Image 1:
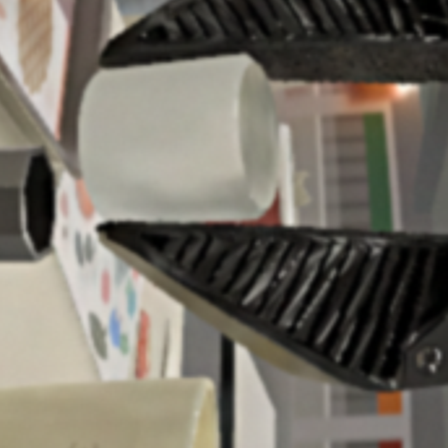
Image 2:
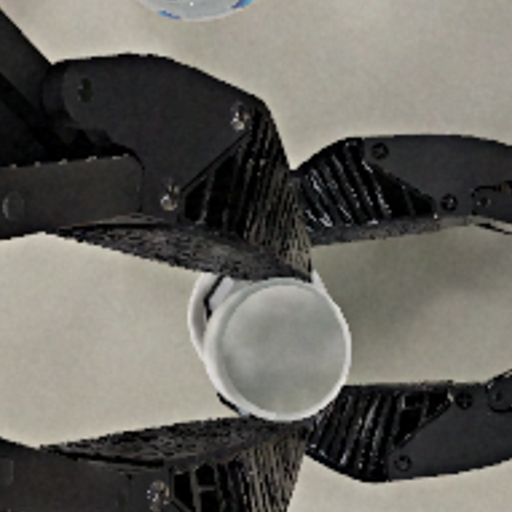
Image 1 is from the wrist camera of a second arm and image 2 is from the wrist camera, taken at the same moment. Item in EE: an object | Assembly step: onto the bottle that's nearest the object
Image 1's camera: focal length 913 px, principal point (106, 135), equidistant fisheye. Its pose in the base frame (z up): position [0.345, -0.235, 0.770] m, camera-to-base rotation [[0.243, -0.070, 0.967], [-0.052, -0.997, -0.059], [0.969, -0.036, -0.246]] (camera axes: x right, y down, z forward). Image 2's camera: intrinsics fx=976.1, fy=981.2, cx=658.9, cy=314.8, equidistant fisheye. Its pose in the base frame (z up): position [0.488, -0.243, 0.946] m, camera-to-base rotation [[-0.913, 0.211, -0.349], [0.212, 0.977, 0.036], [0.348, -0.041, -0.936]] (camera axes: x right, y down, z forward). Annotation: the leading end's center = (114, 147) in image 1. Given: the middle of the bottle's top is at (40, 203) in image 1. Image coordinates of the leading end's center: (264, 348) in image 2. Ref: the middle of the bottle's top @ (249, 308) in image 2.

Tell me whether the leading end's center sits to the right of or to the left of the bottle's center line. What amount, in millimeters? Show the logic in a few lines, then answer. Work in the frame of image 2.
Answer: Leading end at (264, 348), bottle at (249, 308)
Gap along the axis ≈ 14.8 mm
Pushed straight on, it lands at (267, 349)
Its miss has a component of 18.9 px right
Scale that way ≈ 4.27 px/mm
Offset = 18.9 / 4.27 = 4.4 mm
Answer: 4.4 mm right
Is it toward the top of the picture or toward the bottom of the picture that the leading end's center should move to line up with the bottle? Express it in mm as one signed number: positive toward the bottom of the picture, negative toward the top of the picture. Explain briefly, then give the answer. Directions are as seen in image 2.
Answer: Leading end at (264, 348), bottle at (249, 308)
Gap along the axis ≈ 14.8 mm
Pushed straight on, it lands at (267, 349)
Its miss has a component of 40.4 px toward the bottom of the picture
Scale that way ≈ 4.42 px/mm
Offset = 40.4 / 4.42 = 9.1 mm
Answer: -9.1
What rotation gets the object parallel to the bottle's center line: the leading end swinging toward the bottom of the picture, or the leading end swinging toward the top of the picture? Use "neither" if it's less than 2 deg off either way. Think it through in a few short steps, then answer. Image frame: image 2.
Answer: Leading end at (264, 348)
20 mm back along its center line: (279, 349)
If it were straight, that would be at (259, 347)
The difference has a component of 1.2 px toward the bottom of the picture
At about 5.21 px/mm, that's 1.2 / 5.21 = 0.2 mm
Its back end leans asin(0.2 / 20) = 1° that way, so its leading end points toward the top of the picture
Answer: neither
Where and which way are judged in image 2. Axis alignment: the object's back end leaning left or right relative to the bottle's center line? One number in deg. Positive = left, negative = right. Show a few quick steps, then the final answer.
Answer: Leading end at (264, 348)
20 mm back along its center line: (279, 349)
If it were straight, that would be at (259, 347)
The difference has a component of 20.0 px right
At about 5.04 px/mm, that's 20.0 / 5.04 = 4.0 mm
Its back end leans asin(4.0 / 20) = 12° that way, so its leading end points left
Answer: -12
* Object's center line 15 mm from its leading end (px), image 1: (195, 140)
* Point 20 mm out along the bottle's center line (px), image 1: (148, 201)
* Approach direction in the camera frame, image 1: [-0.97, 0.04, 0.25]
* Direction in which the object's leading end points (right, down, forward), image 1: [-0.90, 0.08, 0.43]
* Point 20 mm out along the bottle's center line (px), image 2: (243, 303)
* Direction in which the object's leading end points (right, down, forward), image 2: [-0.53, 0.03, 0.85]
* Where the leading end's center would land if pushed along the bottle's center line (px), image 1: (33, 150)
